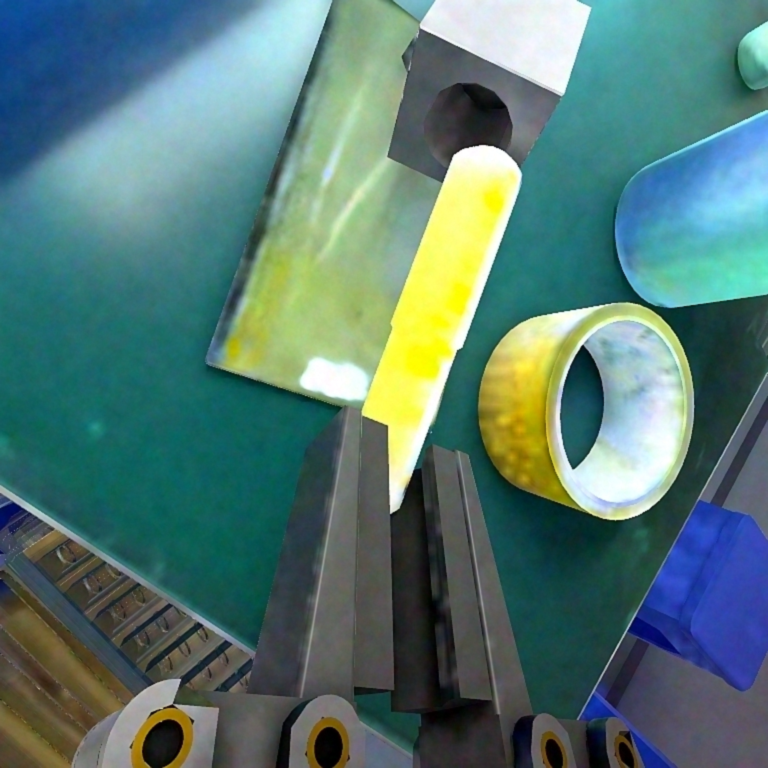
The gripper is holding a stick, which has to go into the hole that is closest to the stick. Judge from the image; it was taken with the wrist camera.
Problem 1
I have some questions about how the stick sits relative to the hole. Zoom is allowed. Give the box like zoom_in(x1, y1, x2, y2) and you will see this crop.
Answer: zoom_in(320, 10, 740, 430)
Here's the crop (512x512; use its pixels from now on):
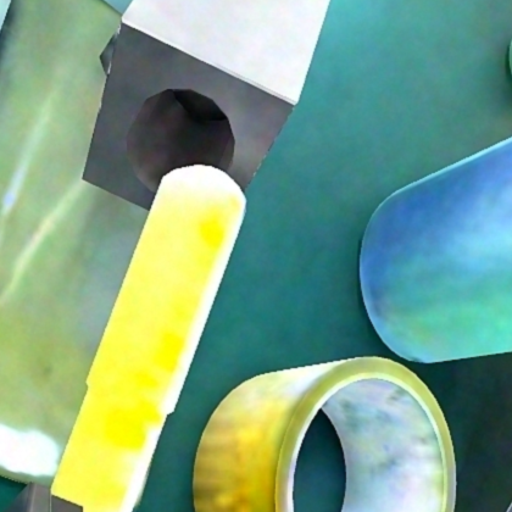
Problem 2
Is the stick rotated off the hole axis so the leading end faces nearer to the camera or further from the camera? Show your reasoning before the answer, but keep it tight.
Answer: If it were straight, the stick would be seen about 35° from end-on
It's seen about 57° from end-on
Its back end leans 57 - 35 = 22° further from the camera, so its leading end points nearer to the camera
So: Nearer
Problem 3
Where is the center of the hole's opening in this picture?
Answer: (178, 149)
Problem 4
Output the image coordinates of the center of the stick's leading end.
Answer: (206, 187)
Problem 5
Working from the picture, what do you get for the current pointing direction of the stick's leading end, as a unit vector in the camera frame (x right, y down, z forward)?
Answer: [0.35, -0.94, 0.06]
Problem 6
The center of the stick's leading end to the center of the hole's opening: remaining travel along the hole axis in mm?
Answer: 9.1 mm
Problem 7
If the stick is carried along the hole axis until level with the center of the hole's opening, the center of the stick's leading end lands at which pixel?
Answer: (215, 164)
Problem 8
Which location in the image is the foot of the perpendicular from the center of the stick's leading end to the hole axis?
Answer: (168, 172)
